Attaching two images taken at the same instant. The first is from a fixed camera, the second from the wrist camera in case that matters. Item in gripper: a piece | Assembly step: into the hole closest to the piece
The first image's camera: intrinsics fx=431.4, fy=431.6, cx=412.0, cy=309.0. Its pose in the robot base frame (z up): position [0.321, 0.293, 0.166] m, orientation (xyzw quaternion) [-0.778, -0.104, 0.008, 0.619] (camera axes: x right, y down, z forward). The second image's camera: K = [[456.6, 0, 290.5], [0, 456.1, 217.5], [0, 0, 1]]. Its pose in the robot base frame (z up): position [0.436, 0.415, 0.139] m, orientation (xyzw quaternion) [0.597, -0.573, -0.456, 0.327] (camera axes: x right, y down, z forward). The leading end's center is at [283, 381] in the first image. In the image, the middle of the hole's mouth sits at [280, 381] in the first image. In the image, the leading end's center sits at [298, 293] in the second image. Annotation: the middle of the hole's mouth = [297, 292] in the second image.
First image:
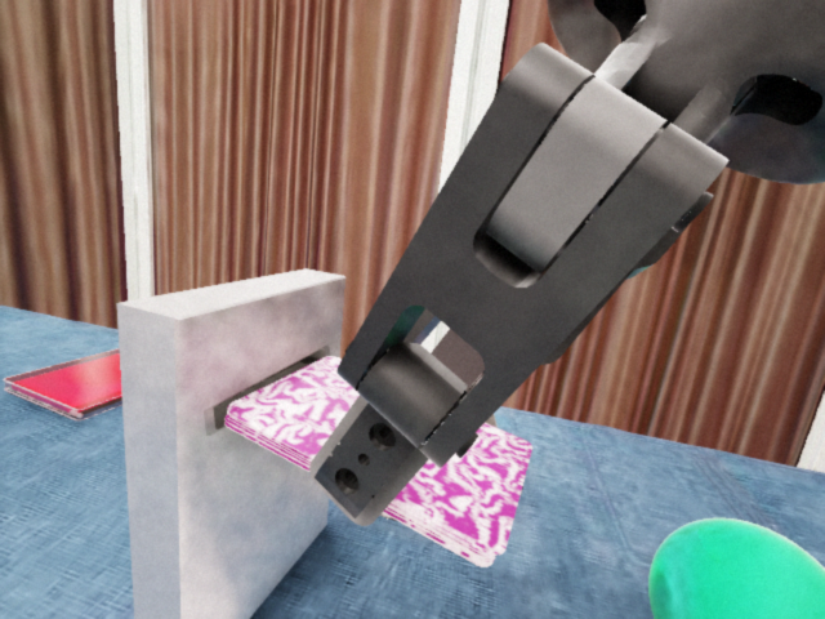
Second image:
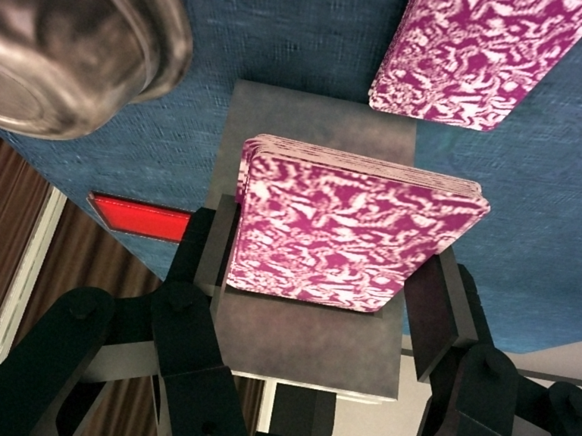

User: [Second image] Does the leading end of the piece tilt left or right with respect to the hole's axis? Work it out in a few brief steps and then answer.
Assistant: Leading end at [298, 293]
50 mm back along its center line: [330, 239]
If it were straight, that would be at [319, 259]
The difference has a component of 12.1 px right
At about 3.27 px/mm, that's 12.1 / 3.27 = 3.7 mm
Its tail end leans asin(3.7 / 50) = 4° that way, so its leading end points left
Answer: Left
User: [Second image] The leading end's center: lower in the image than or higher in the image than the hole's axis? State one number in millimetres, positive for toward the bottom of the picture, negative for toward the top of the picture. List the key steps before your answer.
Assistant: Leading end at [298, 293], hole at [297, 292]
Gap along the axis ≈ 1.6 mm
Pushed straight in, it lands at [297, 294]
Its miss has a component of 1.3 px toward the bottom of the picture
Scale that way ≈ 2.46 px/mm
Offset = 1.3 / 2.46 = 0.5 mm
Answer: 0.5
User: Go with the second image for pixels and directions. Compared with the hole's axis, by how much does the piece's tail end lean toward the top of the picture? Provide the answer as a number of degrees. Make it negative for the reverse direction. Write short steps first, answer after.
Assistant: Leading end at [298, 293]
50 mm back along its center line: [330, 239]
If it were straight, that would be at [319, 259]
The difference has a component of 20.9 px toward the top of the picture
At about 3.17 px/mm, that's 20.9 / 3.17 = 6.6 mm
Its tail end leans asin(6.6 / 50) = 8° that way, so its leading end points toward the bottom of the picture
Answer: 8
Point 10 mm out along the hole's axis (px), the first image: [303, 388]
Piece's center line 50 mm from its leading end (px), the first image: [402, 440]
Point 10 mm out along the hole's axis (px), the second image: [300, 287]
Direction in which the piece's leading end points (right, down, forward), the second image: [-0.18, 0.47, 0.86]
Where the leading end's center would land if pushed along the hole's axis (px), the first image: [279, 380]
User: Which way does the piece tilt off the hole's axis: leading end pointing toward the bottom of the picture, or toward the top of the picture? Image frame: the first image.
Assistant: Up
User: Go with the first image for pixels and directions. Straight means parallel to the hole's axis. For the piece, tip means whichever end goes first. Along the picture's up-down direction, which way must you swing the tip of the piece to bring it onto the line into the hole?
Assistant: Downward
